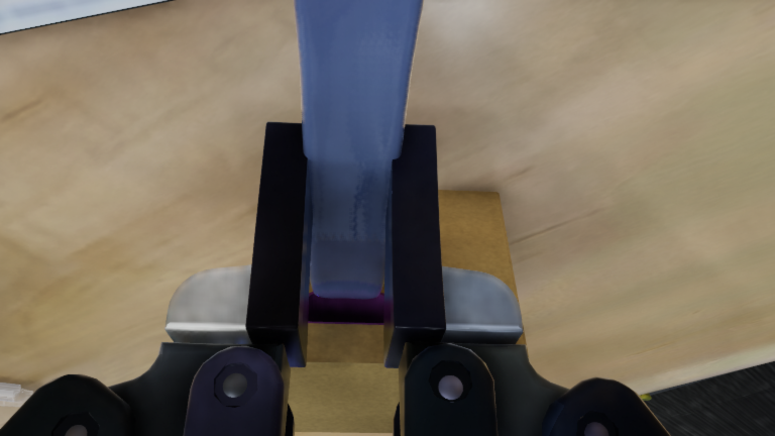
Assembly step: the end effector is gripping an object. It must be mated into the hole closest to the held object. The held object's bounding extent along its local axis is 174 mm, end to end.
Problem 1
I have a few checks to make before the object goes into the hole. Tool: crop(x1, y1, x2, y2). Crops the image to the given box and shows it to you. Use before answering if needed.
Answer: crop(160, 10, 500, 350)
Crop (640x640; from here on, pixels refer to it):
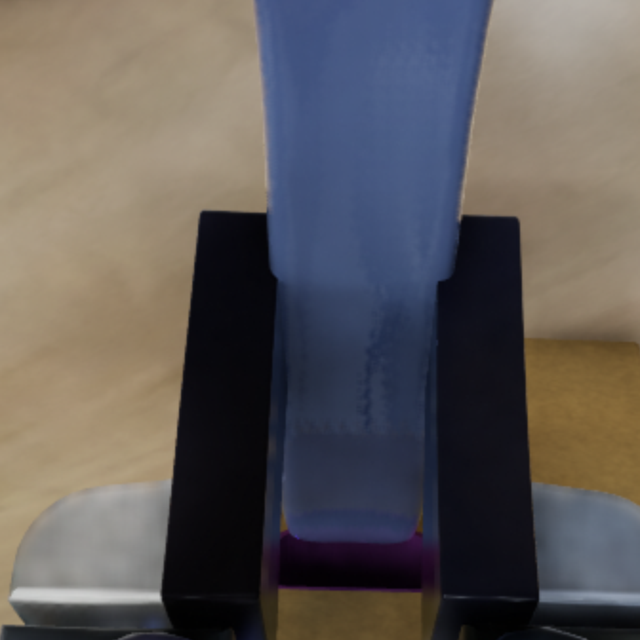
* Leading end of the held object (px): [351, 535]
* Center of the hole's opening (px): [353, 554]
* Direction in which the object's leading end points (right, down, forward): [-0.07, 0.46, 0.88]
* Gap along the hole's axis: 2.6 mm
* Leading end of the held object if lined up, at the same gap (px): [354, 544]
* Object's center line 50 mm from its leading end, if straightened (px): [359, 276]
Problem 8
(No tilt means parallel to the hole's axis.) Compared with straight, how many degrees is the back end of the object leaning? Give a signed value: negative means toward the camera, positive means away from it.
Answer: -14°
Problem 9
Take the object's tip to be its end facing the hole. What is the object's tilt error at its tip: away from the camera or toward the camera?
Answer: The tip is off by 14° away from the camera.
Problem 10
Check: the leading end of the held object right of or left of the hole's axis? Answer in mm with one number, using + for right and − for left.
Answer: -0.4
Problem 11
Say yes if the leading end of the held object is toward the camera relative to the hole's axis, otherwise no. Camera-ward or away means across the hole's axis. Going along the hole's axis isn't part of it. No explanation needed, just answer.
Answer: No
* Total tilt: 14°
